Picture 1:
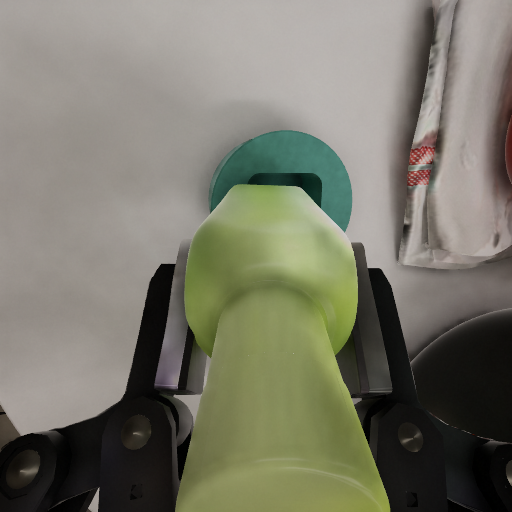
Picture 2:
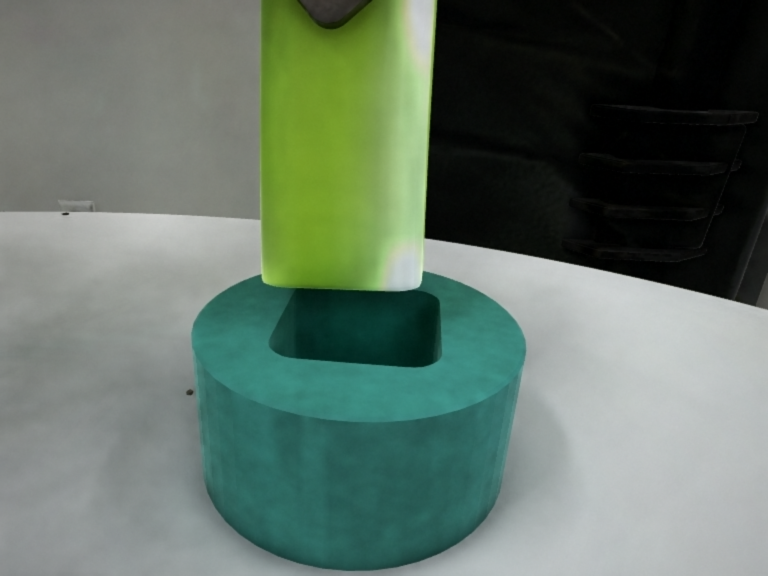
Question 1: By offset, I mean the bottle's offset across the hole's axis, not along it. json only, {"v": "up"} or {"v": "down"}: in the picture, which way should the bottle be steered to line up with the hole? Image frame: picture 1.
{"v": "up"}
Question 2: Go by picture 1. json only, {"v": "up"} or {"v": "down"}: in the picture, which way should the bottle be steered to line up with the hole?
{"v": "up"}
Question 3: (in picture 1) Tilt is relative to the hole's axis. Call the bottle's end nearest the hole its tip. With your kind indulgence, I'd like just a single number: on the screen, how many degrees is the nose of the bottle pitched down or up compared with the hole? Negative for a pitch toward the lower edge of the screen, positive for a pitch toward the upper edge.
+3°
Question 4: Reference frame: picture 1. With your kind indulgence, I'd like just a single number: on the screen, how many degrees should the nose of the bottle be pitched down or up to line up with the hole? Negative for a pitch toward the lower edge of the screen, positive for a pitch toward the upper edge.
-3°
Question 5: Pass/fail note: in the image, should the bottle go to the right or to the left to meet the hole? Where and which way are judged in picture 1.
To the right
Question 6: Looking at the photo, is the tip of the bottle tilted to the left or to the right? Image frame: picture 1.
To the right.
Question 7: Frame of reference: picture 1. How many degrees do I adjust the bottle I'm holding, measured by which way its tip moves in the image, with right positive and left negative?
-12°
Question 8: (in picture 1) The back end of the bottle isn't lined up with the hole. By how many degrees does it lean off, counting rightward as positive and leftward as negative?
-12°
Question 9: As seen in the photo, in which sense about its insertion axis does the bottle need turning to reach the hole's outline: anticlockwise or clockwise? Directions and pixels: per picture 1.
anticlockwise
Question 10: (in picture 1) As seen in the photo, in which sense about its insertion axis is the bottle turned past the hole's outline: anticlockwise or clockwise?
clockwise
